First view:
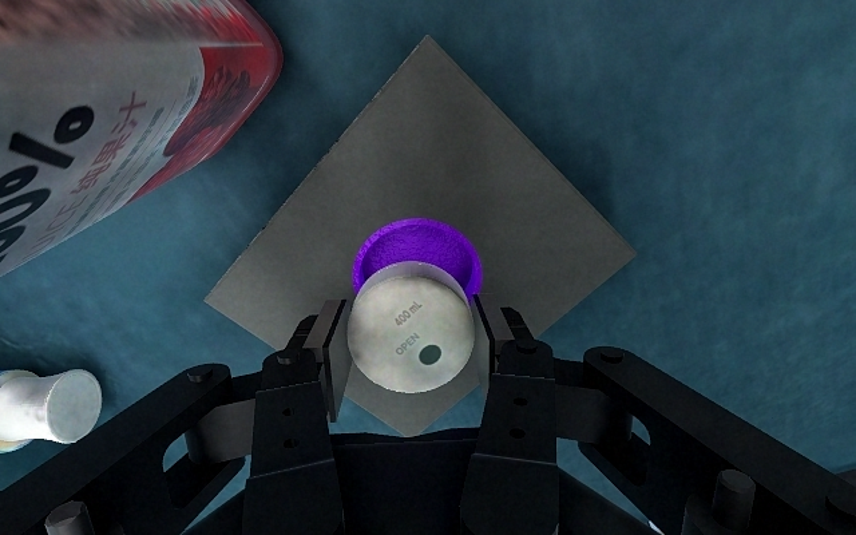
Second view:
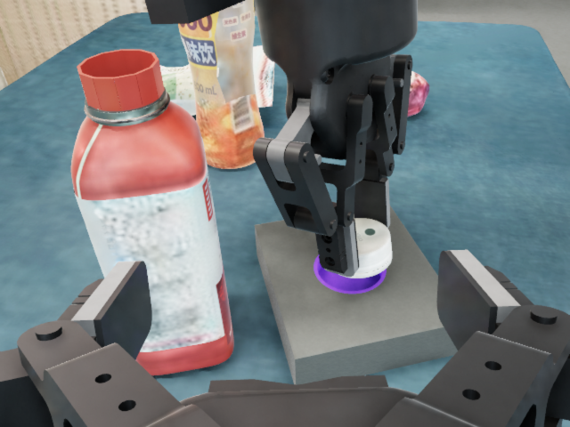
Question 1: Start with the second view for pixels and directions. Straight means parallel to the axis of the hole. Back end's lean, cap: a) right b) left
b
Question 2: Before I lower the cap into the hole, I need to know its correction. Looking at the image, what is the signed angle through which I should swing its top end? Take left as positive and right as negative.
-8°
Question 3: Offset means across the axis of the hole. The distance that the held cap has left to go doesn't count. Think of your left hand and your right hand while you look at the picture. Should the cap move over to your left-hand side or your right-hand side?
It should move over to the left-hand side.
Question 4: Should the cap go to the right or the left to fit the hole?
It should go to the left.
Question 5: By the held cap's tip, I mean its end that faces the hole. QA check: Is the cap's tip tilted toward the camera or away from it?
The tip is tilted 4° toward the camera.
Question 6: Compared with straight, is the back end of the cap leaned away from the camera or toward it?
Away from the camera
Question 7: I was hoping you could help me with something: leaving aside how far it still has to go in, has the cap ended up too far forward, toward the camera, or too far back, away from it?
forward
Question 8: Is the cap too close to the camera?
Yes.
